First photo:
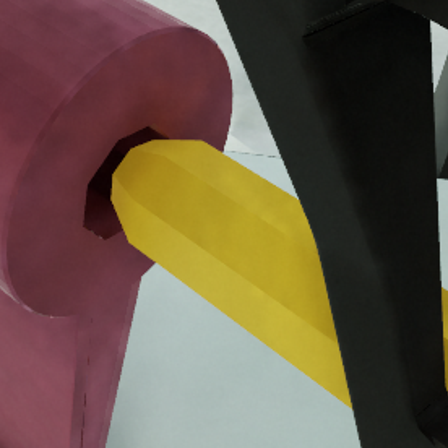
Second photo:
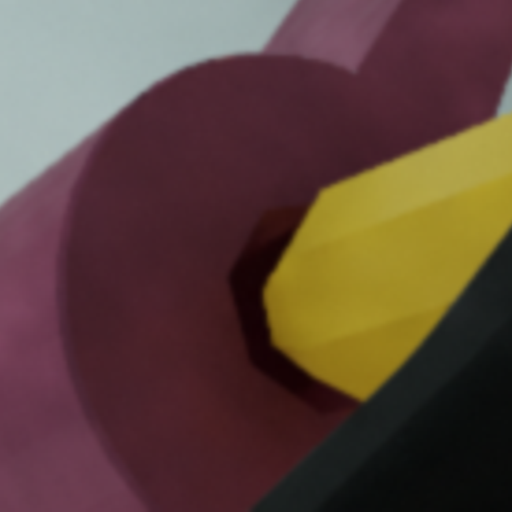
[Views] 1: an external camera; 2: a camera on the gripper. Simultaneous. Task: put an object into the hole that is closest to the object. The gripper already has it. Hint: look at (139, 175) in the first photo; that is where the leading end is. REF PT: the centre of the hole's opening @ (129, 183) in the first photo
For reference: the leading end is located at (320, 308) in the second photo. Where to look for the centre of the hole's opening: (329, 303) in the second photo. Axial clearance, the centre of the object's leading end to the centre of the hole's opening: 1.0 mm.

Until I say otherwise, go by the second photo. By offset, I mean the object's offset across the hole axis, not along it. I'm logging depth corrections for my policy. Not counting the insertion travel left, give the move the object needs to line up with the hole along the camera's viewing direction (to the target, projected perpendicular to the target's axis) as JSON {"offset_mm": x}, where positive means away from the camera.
{"offset_mm": 2}

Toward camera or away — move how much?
2 mm away from the camera.
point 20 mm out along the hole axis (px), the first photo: (227, 249)
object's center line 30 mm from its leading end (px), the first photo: (285, 274)
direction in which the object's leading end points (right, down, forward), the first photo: [-0.65, -0.51, 0.56]
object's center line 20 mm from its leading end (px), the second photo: (467, 258)
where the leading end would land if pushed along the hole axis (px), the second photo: (313, 311)
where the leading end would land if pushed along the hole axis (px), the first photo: (134, 172)

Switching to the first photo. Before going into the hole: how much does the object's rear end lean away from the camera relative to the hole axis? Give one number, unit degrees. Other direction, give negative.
-7

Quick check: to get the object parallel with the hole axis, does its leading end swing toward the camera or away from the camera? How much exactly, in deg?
toward, 7 degrees
